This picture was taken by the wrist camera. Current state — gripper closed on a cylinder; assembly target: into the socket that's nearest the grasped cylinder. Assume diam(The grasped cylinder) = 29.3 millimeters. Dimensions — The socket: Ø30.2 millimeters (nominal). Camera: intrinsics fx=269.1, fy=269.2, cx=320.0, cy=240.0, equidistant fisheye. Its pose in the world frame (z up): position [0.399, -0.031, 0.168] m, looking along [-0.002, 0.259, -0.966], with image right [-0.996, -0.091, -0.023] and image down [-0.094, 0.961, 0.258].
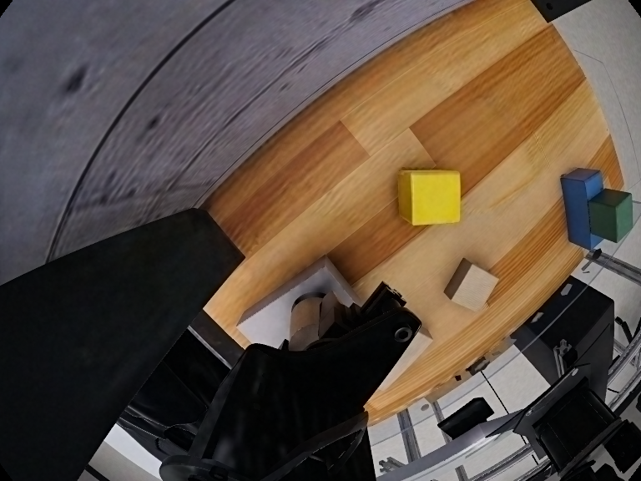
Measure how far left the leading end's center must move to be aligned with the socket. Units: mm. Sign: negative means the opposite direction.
-0.1

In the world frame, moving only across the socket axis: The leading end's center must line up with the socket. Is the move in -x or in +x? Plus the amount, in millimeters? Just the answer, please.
-x, 0.1 mm

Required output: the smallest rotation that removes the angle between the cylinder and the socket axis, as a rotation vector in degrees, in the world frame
[-2, 5, 0]

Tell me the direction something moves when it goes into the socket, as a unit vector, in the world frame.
[0.00, 0.00, -1.00]

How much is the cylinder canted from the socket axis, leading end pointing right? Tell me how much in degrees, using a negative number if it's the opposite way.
-4.6

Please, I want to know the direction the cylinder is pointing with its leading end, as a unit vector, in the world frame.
[0.08, 0.03, -1.00]
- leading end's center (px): (314, 318)
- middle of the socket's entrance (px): (315, 313)
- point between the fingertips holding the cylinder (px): (319, 332)
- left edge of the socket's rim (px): (291, 311)
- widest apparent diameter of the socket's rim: 48 px
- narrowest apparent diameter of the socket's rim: 41 px
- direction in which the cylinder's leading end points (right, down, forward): [-0.06, -0.24, 0.97]
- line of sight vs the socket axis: 30.6°
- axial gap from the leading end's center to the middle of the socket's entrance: 5.7 mm
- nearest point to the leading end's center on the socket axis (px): (315, 318)
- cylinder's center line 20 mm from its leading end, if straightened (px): (313, 337)
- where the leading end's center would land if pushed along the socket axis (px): (315, 313)
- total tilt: 4.9°
